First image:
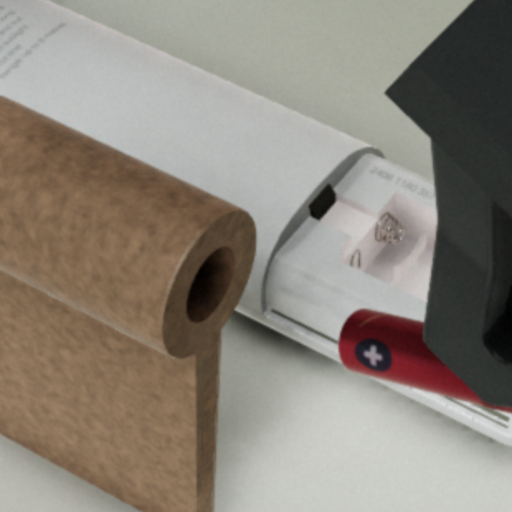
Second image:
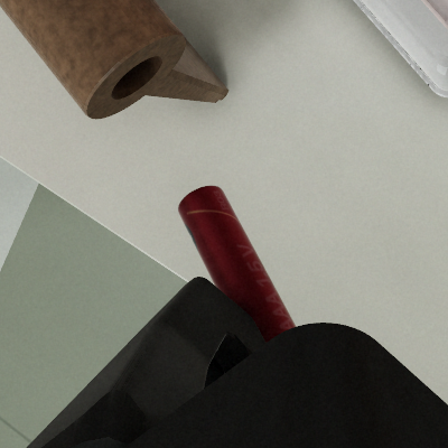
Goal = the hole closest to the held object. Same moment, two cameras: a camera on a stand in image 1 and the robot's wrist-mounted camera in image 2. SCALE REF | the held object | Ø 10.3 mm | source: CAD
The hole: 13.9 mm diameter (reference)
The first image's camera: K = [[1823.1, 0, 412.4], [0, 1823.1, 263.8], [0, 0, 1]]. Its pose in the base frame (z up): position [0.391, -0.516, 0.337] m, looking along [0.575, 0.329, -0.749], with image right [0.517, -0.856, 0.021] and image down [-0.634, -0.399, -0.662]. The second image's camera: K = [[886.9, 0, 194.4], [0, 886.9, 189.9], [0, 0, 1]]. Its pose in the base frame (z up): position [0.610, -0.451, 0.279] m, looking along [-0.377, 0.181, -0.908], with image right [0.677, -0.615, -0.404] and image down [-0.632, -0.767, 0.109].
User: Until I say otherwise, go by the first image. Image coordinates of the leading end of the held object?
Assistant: [351, 338]

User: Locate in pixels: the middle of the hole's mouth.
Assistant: [210, 284]

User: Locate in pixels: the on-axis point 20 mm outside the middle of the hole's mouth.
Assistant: [312, 334]

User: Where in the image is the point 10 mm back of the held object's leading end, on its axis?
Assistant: [401, 350]

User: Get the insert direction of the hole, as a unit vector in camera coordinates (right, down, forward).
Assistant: [-0.86, -0.40, 0.33]

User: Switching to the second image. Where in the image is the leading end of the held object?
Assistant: [197, 195]

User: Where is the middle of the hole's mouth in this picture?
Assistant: [137, 78]

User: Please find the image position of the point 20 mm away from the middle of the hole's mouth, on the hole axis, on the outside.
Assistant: [194, 148]

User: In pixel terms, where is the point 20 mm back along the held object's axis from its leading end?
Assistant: [239, 276]

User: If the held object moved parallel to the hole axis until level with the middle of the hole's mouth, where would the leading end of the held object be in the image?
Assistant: [110, 87]

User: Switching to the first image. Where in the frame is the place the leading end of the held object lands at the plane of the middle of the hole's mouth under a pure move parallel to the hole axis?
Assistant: [197, 263]

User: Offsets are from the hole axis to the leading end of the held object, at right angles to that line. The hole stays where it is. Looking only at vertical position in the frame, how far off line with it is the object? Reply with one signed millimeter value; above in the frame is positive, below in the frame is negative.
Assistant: +2 mm

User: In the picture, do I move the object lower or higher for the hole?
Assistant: Move it lower in the picture.

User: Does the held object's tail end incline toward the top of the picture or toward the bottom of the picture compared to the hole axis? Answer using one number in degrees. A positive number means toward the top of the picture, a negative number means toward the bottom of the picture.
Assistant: 9

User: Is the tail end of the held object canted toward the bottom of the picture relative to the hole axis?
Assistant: no

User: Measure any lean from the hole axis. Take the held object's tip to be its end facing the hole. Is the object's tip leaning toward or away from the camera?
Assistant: It's leaning away from the camera.

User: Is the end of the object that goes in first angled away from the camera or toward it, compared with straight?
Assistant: away

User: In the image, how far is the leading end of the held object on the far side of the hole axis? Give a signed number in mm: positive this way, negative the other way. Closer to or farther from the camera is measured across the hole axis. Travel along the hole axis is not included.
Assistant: -8

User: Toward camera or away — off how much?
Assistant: 8 mm toward the camera.
